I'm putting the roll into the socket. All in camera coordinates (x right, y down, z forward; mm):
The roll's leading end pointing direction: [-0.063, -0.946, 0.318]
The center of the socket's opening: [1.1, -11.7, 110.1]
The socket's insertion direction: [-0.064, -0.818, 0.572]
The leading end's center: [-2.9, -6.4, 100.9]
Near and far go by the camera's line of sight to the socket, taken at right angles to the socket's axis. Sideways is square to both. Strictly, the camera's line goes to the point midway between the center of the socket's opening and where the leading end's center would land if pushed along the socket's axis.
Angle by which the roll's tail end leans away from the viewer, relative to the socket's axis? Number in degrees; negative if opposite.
16

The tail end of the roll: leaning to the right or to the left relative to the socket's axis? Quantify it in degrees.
1° left

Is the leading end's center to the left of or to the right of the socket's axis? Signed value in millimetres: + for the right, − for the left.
-4.4

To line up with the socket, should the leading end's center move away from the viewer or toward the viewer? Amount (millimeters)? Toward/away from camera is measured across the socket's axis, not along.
4.7 mm away
